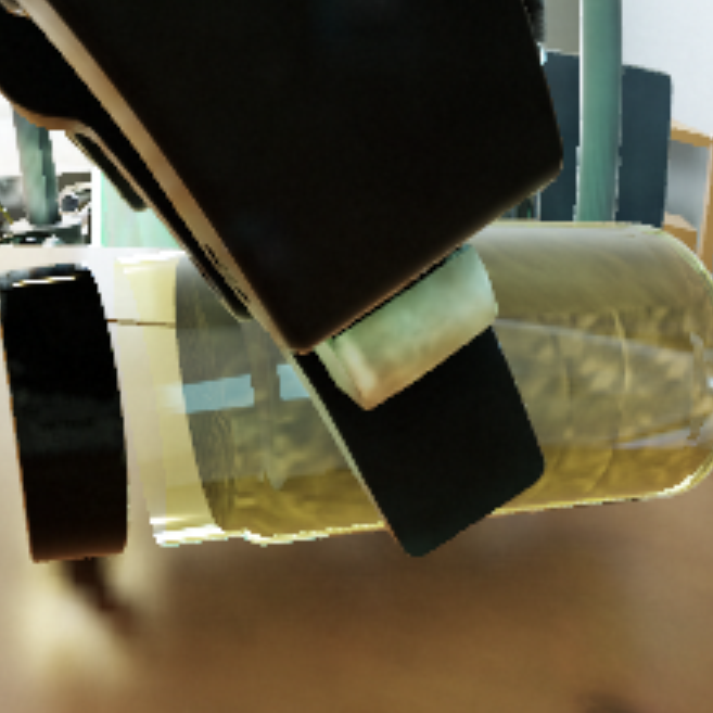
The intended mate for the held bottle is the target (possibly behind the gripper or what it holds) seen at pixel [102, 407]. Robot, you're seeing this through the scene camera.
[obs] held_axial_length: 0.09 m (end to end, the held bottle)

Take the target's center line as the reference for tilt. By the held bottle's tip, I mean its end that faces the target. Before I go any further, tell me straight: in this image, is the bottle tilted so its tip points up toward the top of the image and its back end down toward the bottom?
No

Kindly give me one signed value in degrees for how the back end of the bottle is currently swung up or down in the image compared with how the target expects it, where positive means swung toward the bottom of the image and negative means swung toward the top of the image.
-2°

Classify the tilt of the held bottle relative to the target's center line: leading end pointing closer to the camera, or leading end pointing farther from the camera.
Farther

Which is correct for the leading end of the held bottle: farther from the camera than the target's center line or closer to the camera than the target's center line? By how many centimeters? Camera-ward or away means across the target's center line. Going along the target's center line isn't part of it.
Unclear from this view: probably between 1.8 cm closer and 0.1 cm farther. I'd look again from closer, or from another side.

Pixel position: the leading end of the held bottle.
(139, 402)

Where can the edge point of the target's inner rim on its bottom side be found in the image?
(118, 544)

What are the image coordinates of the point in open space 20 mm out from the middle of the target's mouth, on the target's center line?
(232, 395)

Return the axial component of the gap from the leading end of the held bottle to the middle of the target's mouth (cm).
0.4 cm

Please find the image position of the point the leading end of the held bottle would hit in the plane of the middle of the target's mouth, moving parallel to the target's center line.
(111, 405)

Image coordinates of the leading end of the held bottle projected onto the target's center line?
(128, 404)

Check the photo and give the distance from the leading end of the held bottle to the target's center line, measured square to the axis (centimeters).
1.1 cm

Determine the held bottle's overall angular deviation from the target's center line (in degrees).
4 deg
